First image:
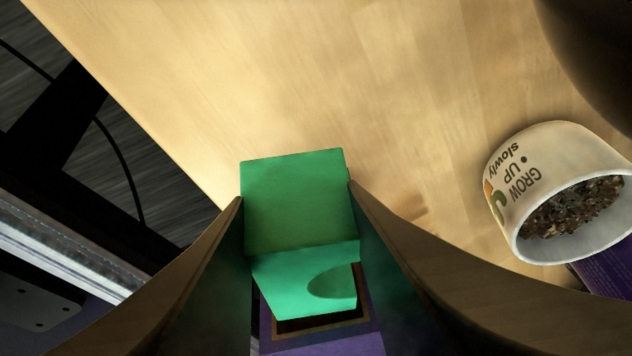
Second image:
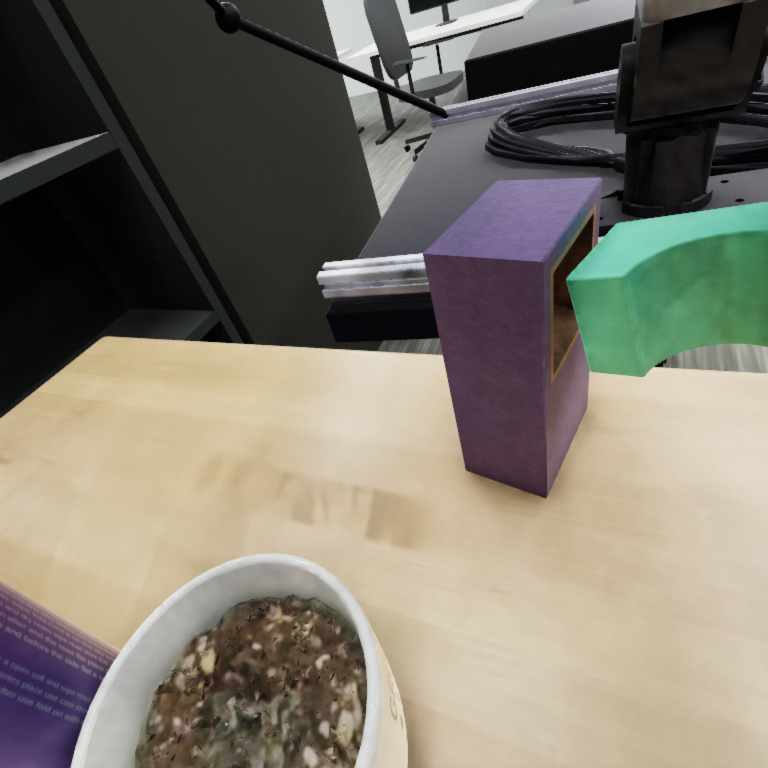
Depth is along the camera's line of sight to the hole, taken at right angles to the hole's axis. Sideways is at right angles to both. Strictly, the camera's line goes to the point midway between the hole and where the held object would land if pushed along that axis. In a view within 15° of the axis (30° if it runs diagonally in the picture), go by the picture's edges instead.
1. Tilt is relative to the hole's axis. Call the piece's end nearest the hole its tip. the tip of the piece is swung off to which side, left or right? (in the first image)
left
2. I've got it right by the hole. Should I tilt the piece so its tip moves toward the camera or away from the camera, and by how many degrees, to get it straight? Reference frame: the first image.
Tip toward the camera, 16°
